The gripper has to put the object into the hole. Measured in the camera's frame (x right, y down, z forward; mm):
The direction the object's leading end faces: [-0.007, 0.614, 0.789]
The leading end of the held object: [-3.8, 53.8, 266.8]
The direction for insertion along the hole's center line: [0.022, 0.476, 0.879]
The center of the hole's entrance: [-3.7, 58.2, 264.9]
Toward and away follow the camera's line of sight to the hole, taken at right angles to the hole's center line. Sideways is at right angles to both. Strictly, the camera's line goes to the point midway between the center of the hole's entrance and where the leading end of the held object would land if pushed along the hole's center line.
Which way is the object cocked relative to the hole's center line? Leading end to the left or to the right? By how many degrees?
Left, 3°

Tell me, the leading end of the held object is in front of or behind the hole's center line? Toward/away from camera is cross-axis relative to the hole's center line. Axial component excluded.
Behind

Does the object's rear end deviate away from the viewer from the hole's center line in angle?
Yes
